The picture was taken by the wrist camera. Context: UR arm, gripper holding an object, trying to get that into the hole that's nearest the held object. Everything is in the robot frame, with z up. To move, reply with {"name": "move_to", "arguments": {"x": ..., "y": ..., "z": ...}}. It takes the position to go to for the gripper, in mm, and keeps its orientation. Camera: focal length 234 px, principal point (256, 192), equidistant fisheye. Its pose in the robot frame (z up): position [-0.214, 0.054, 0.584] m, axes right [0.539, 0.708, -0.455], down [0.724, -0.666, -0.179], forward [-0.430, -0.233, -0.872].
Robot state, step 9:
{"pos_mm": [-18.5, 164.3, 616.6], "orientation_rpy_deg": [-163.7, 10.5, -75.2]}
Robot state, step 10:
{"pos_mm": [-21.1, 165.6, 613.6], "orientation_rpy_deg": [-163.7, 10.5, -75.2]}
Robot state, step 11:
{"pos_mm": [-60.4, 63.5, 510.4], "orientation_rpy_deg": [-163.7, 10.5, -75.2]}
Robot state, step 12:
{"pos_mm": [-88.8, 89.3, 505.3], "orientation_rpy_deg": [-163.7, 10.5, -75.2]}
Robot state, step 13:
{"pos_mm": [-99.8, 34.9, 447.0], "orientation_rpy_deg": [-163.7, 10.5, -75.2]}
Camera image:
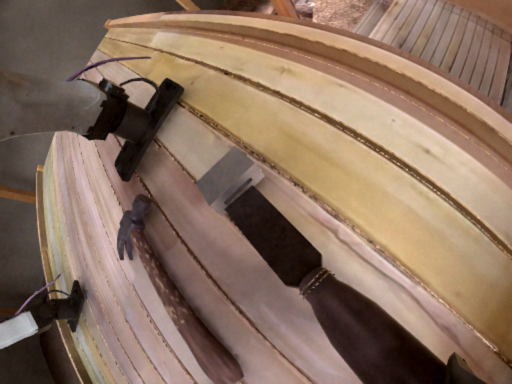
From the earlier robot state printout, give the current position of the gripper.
[-99.8, 34.9, 447.0]
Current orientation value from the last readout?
[-163.7, 10.5, -75.2]
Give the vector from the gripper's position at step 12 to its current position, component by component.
[-11.0, -54.4, -58.3]
